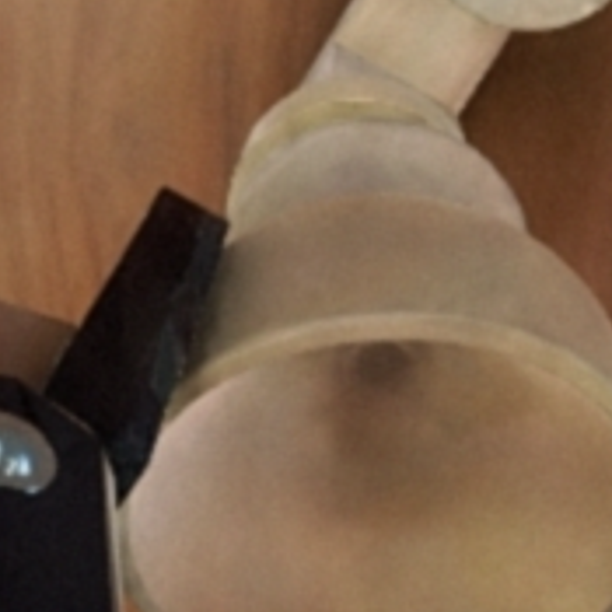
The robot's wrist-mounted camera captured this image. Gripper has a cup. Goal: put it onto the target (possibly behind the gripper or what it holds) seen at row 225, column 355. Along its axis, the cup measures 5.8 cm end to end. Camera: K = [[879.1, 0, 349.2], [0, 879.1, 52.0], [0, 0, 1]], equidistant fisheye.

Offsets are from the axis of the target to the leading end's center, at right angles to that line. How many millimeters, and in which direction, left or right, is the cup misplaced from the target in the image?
3 mm, right
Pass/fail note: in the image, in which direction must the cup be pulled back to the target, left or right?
Left
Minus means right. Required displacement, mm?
3 mm
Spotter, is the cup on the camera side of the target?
Yes
